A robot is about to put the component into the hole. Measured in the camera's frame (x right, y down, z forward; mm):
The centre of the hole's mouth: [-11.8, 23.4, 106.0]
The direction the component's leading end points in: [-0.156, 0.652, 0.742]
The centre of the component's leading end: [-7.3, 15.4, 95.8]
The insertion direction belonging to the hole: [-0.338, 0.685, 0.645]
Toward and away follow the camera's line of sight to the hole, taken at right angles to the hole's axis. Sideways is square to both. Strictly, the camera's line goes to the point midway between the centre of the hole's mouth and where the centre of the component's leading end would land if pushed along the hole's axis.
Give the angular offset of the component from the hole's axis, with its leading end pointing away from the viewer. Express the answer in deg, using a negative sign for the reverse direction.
8.4
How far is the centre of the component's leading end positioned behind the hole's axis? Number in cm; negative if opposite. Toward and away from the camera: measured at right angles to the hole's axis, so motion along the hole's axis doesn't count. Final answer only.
-0.19
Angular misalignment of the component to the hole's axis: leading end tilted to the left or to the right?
right
